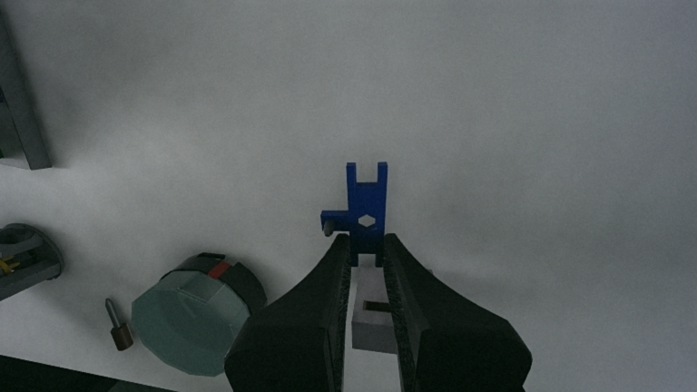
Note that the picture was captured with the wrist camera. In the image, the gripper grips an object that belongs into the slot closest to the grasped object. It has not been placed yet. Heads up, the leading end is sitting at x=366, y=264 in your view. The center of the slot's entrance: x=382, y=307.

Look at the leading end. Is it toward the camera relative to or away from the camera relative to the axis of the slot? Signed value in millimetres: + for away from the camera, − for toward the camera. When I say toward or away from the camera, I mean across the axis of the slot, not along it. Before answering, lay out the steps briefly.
Leading end at x=366, y=264, slot at x=382, y=307
Gap along the axis ≈ 26.3 mm
Pushed straight in, it lands at x=366, y=300
Its miss has a component of 5.6 px away from the camera
Scale that way ≈ 1.3 px/mm
Offset = 5.6 / 1.3 = 4.3 mm
=> +4.3
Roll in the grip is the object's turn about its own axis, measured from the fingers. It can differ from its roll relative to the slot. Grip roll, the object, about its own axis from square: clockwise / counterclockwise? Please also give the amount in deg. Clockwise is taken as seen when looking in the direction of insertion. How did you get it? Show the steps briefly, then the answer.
Across its leading end, its midline runs from x=351, y=263 to x=382, y=264
Square in the fingers, that would run from x=351, y=264 to x=382, y=264
So it's rolled about 1° clockwise
=> clockwise, 1°
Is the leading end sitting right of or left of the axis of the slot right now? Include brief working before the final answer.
Leading end at x=366, y=264, slot at x=382, y=307
Gap along the axis ≈ 26.3 mm
Pushed straight in, it lands at x=366, y=300
Its miss has a component of 15.9 px left
Scale that way ≈ 1.67 px/mm
Offset = 15.9 / 1.67 = 9.5 mm
=> left
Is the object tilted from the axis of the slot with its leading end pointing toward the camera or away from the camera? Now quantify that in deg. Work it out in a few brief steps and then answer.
Leading end at x=366, y=264
50 mm back along its center line: x=366, y=187
If it were straight, that would be at x=366, y=180
The difference has a component of 5.3 px toward the camera
At about 0.57 px/mm, that's 5.3 / 0.57 = 9.3 mm
Its rear end leans asin(9.3 / 50) = 11° that way, so its leading end points away from the camera
=> away, 11°
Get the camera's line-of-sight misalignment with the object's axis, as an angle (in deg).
43°
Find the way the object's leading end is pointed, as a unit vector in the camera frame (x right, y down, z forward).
[0.04, 0.87, 0.50]
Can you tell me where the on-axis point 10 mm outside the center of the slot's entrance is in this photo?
x=382, y=293
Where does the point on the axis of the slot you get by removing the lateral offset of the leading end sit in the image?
x=383, y=269
